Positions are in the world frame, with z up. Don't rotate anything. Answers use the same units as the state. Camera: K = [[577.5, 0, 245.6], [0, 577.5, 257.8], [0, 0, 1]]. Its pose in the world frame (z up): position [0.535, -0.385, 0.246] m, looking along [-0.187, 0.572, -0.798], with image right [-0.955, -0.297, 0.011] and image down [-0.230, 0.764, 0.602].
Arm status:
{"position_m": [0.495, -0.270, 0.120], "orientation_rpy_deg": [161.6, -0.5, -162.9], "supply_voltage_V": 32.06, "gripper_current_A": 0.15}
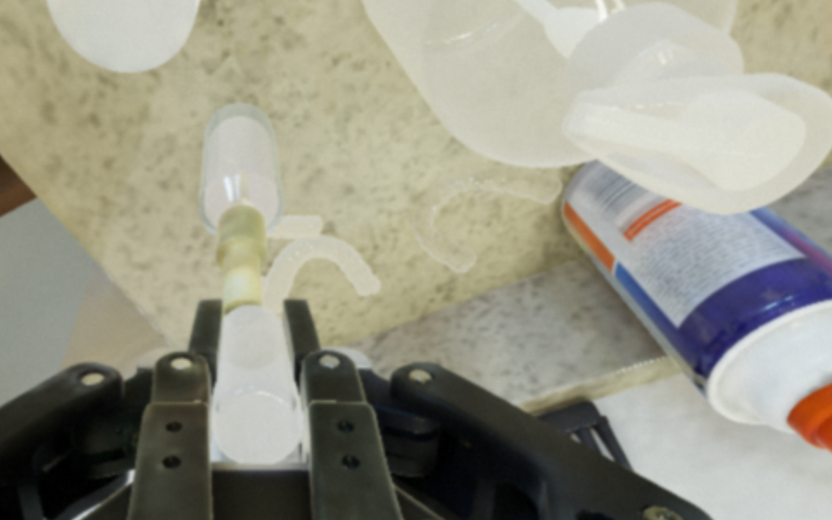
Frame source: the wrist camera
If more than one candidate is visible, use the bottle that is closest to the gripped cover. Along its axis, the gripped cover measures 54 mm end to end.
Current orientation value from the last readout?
[161.6, -0.5, -162.9]
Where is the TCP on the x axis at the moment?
0.495 m
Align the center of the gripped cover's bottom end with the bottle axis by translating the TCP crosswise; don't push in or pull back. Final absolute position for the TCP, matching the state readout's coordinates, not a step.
[0.499, -0.274, 0.120]
